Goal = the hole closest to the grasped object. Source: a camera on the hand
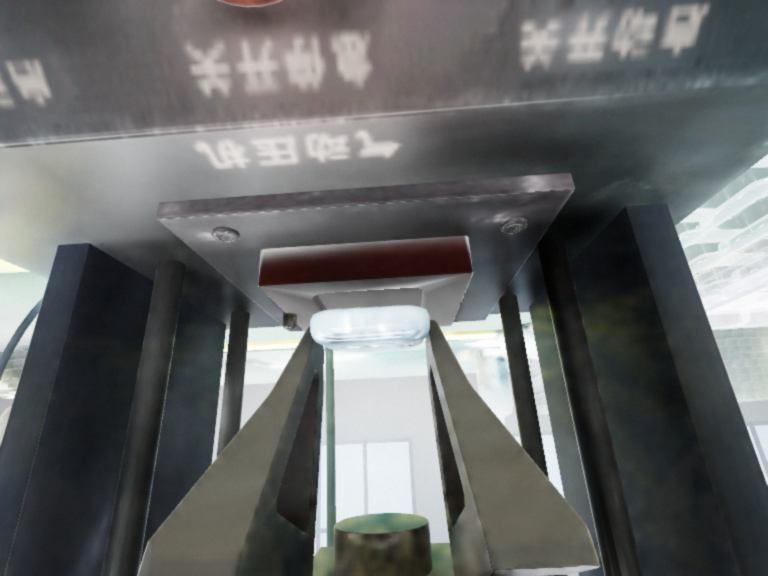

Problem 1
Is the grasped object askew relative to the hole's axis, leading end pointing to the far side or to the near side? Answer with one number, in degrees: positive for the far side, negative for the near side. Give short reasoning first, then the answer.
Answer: Leading end at [372, 317]
10 mm back along its center line: [373, 345]
If it were straight, that would be at [373, 344]
The difference has a component of 0.7 px to the far side
At about 0.61 px/mm, that's 0.7 / 0.61 = 1.1 mm
Its rear end leans asin(1.1 / 10) = 6° that way, so its leading end points to the near side
Answer: -6
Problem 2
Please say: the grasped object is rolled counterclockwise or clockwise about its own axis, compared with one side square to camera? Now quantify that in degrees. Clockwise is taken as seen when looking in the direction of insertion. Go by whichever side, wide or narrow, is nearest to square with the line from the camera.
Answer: counterclockwise, 3°
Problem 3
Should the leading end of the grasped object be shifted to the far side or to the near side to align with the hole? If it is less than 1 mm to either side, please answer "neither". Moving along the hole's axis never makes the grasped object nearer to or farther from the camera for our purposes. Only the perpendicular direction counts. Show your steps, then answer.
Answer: Leading end at [372, 317], hole at [372, 310]
Gap along the axis ≈ 13.5 mm
Pushed straight in, it lands at [371, 283]
Its miss has a component of 26.7 px to the near side
Scale that way ≈ 0.8 px/mm
Offset = 26.7 / 0.8 = 33.4 mm
Answer: far side
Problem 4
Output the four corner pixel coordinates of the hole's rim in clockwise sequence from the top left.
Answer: [307, 294], [428, 286], [423, 322], [331, 327]
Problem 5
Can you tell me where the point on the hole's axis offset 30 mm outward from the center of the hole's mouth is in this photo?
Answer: [375, 376]
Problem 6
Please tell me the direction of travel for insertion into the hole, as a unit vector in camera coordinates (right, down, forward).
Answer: [-0.04, -0.93, 0.35]
